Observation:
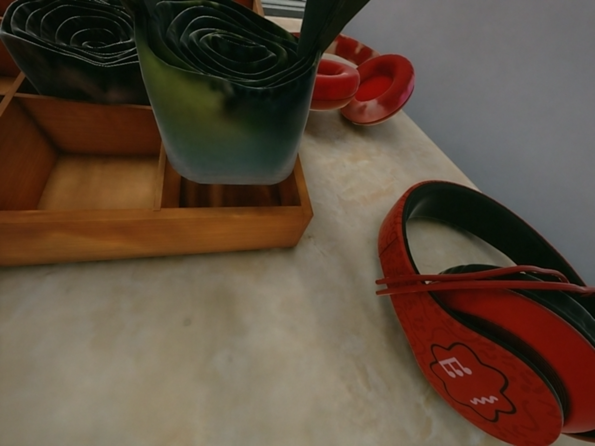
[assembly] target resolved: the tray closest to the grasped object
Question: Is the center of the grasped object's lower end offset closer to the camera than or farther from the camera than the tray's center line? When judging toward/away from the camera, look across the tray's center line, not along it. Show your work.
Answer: Bottom at (234, 139), tray at (233, 156)
Gap along the axis ≈ 4.4 mm
Pushed straight in, it lands at (234, 144)
Its miss has a component of 11.9 px farther from the camera
Scale that way ≈ 1.05 px/mm
Offset = 11.9 / 1.05 = 11.3 mm
Answer: farther
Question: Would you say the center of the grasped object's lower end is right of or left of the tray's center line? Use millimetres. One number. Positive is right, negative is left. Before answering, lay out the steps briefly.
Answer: Bottom at (234, 139), tray at (233, 156)
Gap along the axis ≈ 4.4 mm
Pushed straight in, it lands at (234, 144)
Its miss has a component of 0.9 px right
Scale that way ≈ 1.52 px/mm
Offset = 0.9 / 1.52 = 0.6 mm
Answer: 0.6
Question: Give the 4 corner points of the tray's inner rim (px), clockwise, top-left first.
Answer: (170, 111), (282, 121), (301, 206), (159, 208)
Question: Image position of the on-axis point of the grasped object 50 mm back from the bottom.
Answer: (237, 60)
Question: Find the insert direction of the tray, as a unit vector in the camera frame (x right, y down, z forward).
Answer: [-0.24, 0.50, 0.83]
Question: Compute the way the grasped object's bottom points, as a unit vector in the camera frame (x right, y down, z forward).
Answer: [-0.25, 0.50, 0.83]
